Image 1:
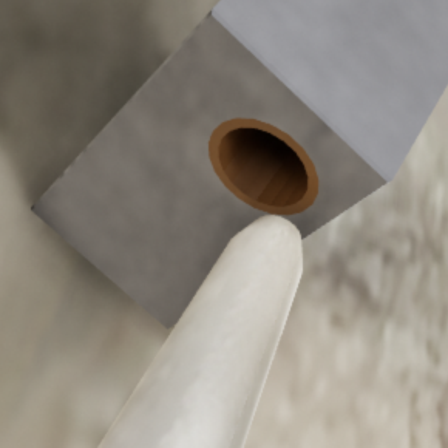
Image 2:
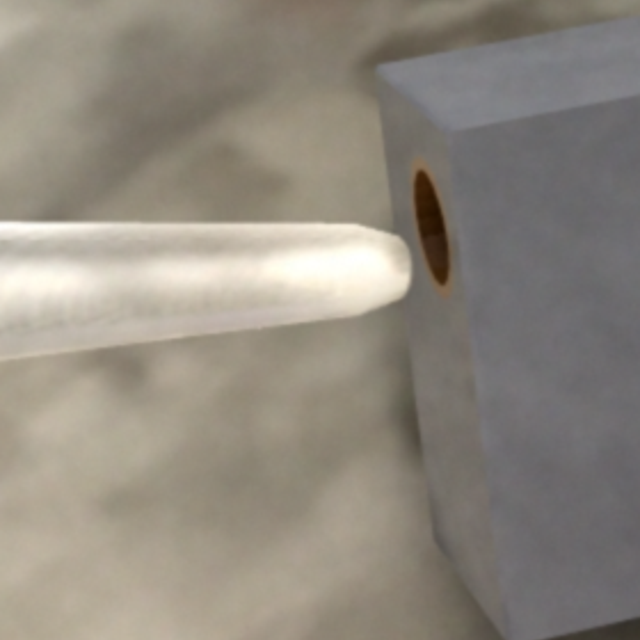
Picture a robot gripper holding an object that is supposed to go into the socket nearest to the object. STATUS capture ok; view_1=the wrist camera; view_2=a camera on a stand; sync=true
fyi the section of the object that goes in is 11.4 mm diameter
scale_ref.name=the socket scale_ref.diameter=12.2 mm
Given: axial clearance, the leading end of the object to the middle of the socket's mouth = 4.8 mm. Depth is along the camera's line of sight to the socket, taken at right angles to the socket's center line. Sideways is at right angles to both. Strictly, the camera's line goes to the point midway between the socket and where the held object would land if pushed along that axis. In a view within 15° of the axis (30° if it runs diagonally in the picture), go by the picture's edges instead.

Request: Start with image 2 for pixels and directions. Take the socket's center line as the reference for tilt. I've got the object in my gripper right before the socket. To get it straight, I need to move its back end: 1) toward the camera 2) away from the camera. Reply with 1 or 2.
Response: 2

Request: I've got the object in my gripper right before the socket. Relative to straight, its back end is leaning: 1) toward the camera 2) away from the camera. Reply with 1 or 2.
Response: 1

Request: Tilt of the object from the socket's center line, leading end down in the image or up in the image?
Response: Down

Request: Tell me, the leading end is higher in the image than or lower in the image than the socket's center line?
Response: Lower

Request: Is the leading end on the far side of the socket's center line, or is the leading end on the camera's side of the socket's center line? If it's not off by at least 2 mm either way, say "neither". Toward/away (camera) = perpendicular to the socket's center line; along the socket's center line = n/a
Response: Camera's side

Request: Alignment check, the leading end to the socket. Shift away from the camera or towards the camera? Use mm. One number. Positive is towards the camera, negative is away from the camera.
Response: -5.7
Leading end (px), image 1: (278, 232)
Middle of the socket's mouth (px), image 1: (262, 168)
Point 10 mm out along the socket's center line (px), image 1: (224, 220)
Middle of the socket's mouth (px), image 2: (431, 227)
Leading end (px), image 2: (404, 266)
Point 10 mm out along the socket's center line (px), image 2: (337, 246)
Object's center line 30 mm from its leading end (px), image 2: (112, 282)
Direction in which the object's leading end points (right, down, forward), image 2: [0.95, -0.04, 0.31]
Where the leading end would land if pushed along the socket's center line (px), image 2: (450, 257)
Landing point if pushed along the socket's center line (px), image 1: (295, 207)
